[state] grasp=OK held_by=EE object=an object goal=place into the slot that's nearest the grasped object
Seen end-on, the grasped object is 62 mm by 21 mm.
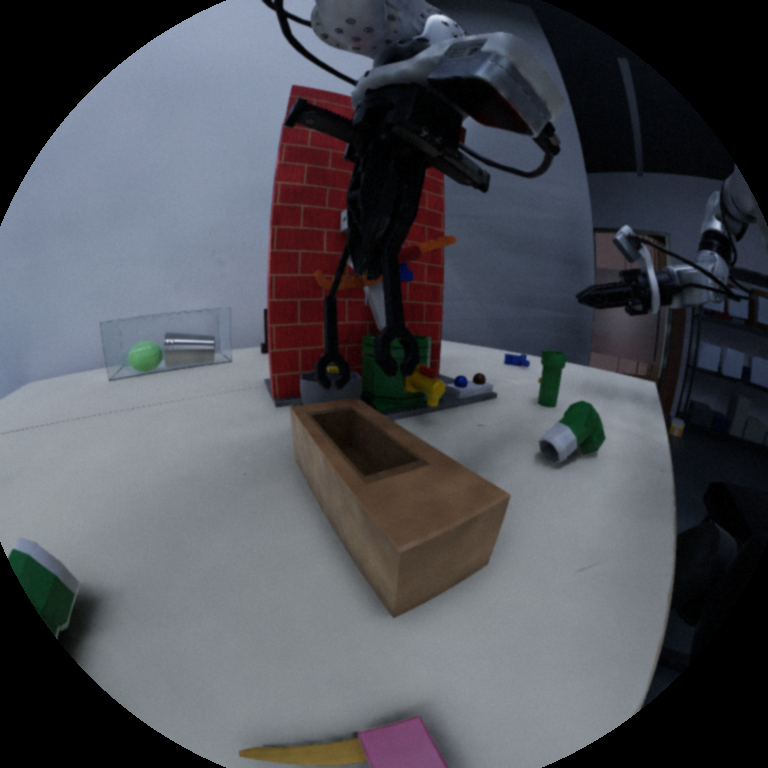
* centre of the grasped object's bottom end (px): (360, 384)
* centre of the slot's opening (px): (356, 434)
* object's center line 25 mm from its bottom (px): (358, 334)
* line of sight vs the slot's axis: 65°
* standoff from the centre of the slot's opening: 19.6 mm
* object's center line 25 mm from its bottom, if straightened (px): (361, 332)

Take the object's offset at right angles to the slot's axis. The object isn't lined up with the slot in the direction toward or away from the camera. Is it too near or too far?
Too far

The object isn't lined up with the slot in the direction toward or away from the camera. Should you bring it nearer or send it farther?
Nearer

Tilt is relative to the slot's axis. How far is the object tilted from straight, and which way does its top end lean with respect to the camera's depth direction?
20 degrees, top end away from the camera

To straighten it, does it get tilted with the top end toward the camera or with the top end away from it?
Top toward

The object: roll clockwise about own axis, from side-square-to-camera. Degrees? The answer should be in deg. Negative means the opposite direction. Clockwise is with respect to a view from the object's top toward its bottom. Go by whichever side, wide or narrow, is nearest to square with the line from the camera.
-33

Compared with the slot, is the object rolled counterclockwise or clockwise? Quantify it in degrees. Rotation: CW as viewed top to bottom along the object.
8° counterclockwise

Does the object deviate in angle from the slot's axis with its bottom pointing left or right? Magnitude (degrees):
4° right

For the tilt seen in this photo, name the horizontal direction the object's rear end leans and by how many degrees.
Left, 4°
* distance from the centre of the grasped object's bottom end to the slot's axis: 15.7 mm
